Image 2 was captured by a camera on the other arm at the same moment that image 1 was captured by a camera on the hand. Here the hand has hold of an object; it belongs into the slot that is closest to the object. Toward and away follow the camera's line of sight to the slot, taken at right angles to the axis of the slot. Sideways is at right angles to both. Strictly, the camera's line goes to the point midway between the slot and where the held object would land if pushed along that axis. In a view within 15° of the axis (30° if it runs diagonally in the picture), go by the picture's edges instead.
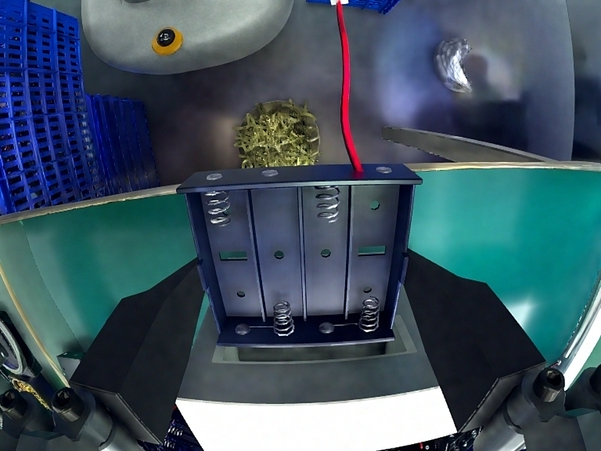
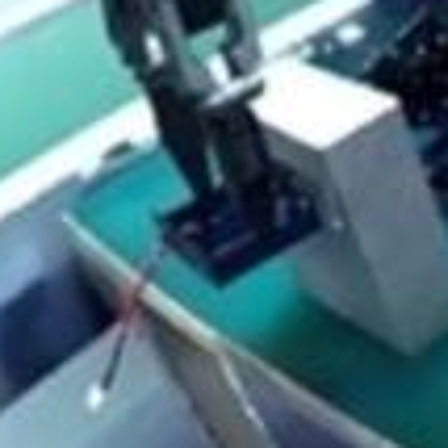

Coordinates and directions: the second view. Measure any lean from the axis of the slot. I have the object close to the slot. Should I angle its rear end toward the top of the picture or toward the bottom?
Bottom
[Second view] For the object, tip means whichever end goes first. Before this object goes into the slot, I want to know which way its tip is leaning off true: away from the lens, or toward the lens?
Away from the lens
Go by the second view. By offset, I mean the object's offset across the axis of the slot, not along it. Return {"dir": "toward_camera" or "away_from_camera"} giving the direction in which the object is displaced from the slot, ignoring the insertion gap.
{"dir": "toward_camera"}
